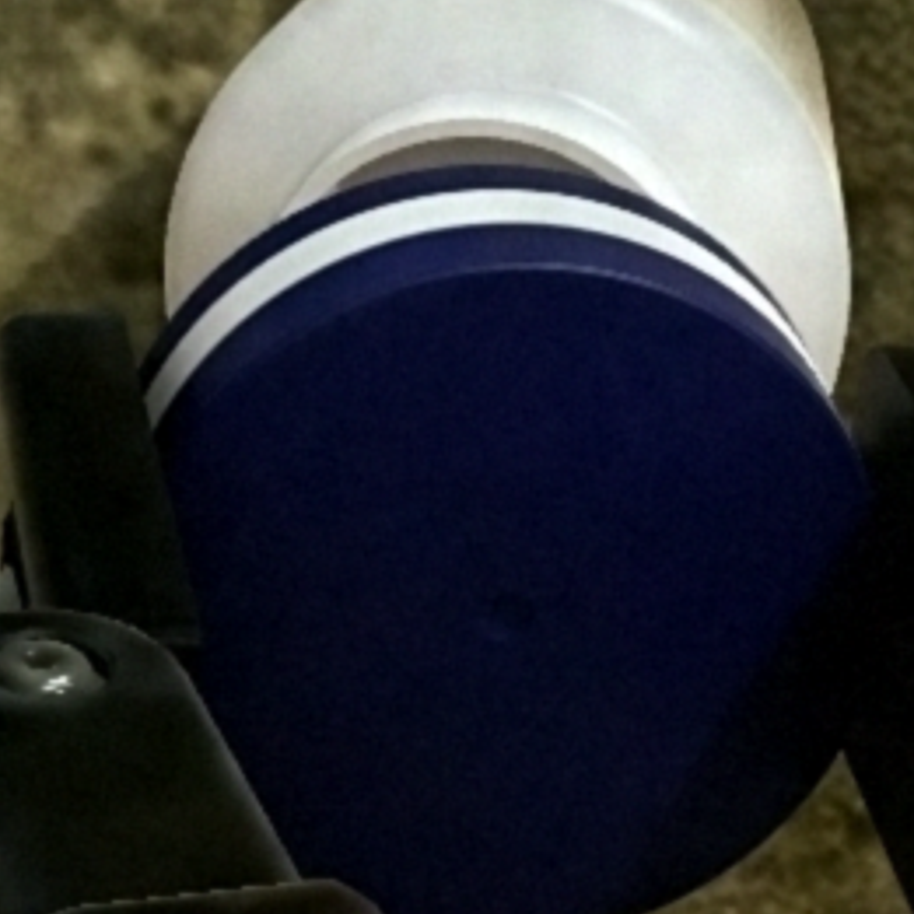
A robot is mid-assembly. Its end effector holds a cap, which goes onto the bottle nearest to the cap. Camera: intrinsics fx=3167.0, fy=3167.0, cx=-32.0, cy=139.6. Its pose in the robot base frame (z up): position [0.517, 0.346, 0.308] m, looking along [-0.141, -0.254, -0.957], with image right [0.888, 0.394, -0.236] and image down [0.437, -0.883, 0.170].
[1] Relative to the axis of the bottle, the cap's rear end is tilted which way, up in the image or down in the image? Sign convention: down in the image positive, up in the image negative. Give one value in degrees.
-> 9

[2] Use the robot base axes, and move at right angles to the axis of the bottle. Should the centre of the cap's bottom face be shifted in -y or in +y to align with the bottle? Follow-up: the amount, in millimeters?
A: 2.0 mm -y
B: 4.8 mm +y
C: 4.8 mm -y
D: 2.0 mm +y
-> A

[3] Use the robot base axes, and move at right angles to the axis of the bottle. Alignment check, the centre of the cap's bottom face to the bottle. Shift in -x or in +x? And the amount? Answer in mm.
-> -x, 2.2 mm

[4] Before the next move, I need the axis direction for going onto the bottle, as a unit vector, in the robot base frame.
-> [0.00, 0.00, -1.00]

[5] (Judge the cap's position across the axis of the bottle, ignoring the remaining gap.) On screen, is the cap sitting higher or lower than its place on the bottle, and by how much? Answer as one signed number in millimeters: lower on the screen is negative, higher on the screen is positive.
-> +1.0 mm

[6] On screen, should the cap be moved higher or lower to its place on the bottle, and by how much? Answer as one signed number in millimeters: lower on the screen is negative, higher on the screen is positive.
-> -1.0 mm

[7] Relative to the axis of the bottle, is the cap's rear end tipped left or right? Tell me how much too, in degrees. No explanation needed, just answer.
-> right, 13°

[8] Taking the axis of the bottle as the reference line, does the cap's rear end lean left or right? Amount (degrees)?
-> right, 13°

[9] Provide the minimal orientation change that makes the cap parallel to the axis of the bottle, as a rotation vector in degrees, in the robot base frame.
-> [-2, -16, 0]

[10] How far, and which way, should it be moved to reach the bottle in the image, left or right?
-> 2.9 mm left

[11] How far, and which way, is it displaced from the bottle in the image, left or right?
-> 2.9 mm right

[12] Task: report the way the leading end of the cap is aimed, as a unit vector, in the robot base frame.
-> [-0.27, 0.04, -0.96]
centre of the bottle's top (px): (474, 350)
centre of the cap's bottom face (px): (467, 506)
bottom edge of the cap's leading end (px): (449, 827)
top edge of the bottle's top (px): (481, 115)
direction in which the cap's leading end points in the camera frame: [0.00, -0.32, 0.95]
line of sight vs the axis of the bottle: 14°

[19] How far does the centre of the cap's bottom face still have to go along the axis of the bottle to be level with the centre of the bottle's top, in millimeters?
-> Unclear from nearly end-on: probably 35 to 58 mm. A look from the side would help.
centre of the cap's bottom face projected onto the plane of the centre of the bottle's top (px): (518, 338)
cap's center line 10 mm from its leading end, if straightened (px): (451, 560)
